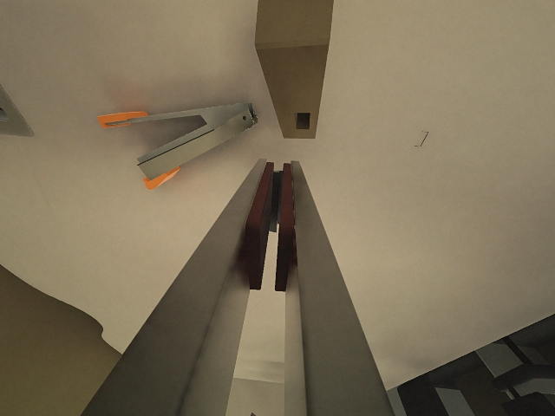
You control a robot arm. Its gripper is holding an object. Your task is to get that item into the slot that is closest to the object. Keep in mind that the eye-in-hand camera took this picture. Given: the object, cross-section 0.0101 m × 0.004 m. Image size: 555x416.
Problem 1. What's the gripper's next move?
Tilt the object's rear end 16° toward the viewer, pivoting on its leading end. Turn it 8° clockwise, as seen from its rear end. Shift the object 7.1 mm to the right and 9.2 mm toward the viewer. Then slide it straight in.
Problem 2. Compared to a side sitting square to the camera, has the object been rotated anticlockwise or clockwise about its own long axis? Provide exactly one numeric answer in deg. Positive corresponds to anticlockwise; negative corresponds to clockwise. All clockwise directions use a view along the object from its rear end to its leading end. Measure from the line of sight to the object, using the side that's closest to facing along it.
+18
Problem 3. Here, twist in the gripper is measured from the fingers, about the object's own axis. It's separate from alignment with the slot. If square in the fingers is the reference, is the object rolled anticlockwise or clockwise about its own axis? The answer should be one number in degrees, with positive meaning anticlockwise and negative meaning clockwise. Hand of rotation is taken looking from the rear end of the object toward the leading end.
+17
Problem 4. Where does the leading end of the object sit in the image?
[279, 171]
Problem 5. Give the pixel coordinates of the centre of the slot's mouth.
[302, 121]
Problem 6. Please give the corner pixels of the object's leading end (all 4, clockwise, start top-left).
[270, 171], [278, 170], [287, 171], [280, 172]
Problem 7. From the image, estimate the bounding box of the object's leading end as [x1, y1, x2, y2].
[270, 170, 287, 172]
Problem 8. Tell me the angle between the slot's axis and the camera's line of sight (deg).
63
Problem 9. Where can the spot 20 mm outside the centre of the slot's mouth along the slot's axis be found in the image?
[297, 177]
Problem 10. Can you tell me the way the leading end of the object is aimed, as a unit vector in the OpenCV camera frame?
[0.06, -0.95, -0.29]
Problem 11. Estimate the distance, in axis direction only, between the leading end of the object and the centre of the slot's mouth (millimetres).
16.6
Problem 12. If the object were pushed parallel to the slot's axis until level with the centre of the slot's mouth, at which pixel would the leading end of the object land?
[283, 131]
